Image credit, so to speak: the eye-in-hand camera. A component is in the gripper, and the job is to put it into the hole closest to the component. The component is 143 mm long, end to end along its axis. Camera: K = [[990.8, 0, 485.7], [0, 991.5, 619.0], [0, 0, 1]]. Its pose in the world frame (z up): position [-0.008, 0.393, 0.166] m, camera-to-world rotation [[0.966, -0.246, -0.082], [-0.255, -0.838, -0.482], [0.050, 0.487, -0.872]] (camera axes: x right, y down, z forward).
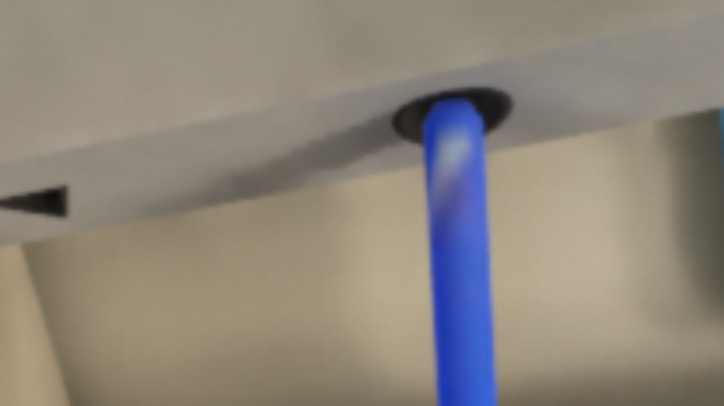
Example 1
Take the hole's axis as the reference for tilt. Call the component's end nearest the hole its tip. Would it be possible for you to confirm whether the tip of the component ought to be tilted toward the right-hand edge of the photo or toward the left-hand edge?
It ought to be tilted toward the left-hand edge.
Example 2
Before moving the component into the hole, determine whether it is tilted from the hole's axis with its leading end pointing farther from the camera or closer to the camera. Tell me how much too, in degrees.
closer, 1 deg
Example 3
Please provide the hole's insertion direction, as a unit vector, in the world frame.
[0.11, 0.91, -0.39]
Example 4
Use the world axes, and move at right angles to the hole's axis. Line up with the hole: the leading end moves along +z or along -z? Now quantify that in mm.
-z, 3.8 mm
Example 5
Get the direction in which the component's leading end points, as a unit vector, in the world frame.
[0.21, 0.91, -0.37]
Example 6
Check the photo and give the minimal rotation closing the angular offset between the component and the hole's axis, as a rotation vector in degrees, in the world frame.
[-1, 2, 5]
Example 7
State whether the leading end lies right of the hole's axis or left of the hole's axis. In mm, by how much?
0.0 mm
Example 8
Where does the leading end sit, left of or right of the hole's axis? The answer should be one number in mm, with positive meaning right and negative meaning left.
0.0
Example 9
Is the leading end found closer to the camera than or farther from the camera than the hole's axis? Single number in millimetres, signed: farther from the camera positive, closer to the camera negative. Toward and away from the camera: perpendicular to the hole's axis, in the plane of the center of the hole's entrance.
-4.2
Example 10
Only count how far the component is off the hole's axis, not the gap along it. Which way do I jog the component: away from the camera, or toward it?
away
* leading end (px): [451, 104]
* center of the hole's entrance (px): [454, 119]
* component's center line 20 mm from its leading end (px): [462, 321]
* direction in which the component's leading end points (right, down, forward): [-0.05, -0.99, -0.14]
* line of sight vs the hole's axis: 70 deg
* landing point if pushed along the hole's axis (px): [451, 103]
